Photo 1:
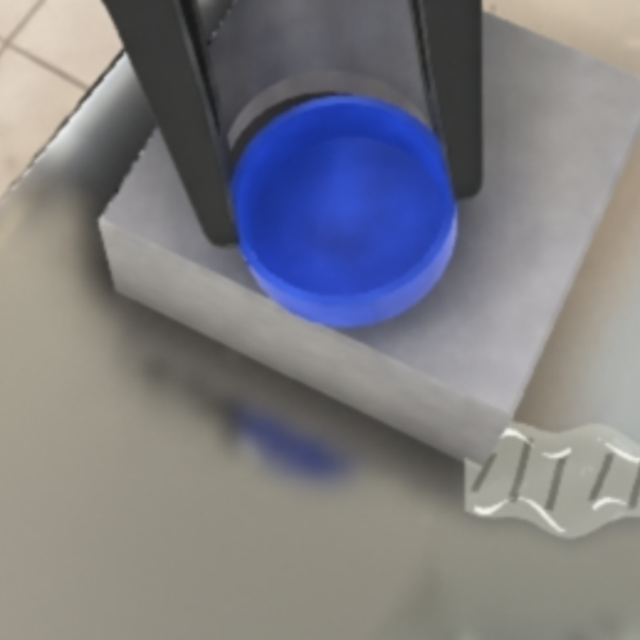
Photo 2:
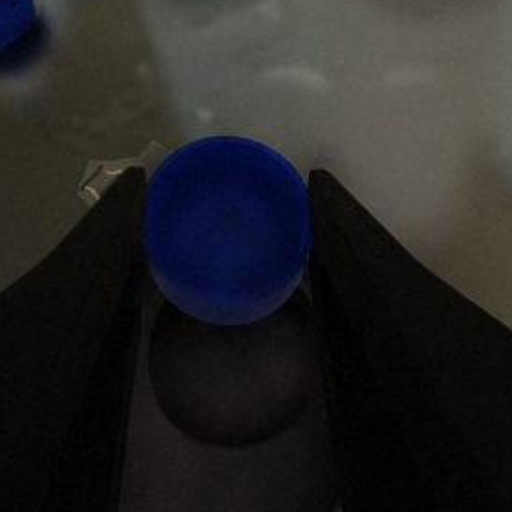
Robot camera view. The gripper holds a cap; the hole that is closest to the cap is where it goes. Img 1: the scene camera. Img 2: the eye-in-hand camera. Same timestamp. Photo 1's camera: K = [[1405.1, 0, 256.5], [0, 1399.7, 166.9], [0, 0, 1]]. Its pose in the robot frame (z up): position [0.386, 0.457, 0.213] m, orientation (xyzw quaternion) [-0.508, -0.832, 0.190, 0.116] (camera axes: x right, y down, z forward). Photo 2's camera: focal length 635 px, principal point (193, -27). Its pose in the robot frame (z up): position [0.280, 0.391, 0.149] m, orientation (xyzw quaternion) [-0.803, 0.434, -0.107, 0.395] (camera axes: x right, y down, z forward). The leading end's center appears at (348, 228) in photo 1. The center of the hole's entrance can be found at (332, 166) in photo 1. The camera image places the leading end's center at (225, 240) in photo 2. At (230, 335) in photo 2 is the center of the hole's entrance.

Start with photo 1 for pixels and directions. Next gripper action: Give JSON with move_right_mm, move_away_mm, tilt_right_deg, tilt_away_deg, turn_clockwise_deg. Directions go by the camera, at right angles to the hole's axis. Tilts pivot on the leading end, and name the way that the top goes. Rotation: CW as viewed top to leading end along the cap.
{"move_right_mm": -3.4, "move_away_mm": 12.7, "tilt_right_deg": 8, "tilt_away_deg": 2, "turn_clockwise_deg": 0}
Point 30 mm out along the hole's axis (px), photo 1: (343, 63)
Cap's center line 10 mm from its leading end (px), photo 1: (341, 199)
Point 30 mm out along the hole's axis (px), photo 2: (202, 261)
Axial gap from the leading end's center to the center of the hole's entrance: 7.7 mm
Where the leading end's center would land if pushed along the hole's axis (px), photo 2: (231, 258)
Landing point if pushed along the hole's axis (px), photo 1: (345, 249)
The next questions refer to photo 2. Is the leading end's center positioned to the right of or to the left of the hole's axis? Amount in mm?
4.6 mm right
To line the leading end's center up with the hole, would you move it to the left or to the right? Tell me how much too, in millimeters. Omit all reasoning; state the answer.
4.6 mm left
